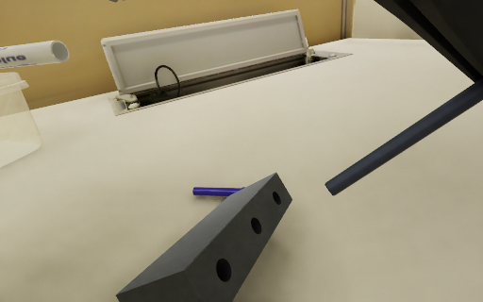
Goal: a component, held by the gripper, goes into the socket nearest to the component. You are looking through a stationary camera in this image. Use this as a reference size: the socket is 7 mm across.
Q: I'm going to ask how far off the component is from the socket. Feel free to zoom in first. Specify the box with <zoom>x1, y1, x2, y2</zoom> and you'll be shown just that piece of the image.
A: <zoom>190, 50, 410, 270</zoom>
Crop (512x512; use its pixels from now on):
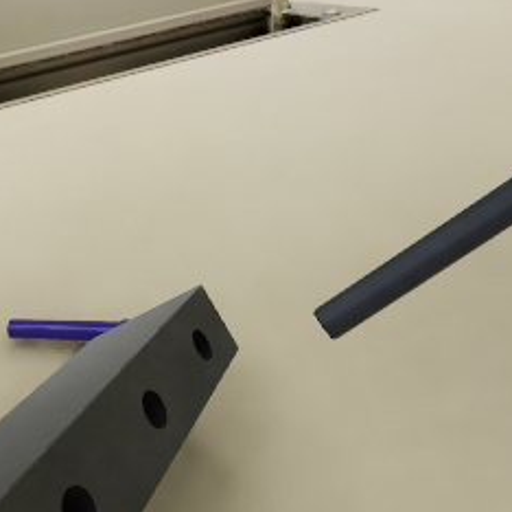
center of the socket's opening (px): (154, 409)
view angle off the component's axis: 84°
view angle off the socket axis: 58°
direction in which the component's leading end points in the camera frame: [-0.76, 0.59, 0.27]
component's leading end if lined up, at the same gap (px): (323, 340)
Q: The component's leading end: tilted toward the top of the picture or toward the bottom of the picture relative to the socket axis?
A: down
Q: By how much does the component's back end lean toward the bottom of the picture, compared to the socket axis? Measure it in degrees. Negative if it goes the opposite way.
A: -11
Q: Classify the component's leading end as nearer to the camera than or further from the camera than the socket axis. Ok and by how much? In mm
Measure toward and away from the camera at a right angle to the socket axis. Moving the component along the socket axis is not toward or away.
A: 3.3 mm further
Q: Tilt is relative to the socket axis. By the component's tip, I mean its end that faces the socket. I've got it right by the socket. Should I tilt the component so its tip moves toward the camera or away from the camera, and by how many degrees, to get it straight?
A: Tip away from the camera, 10°
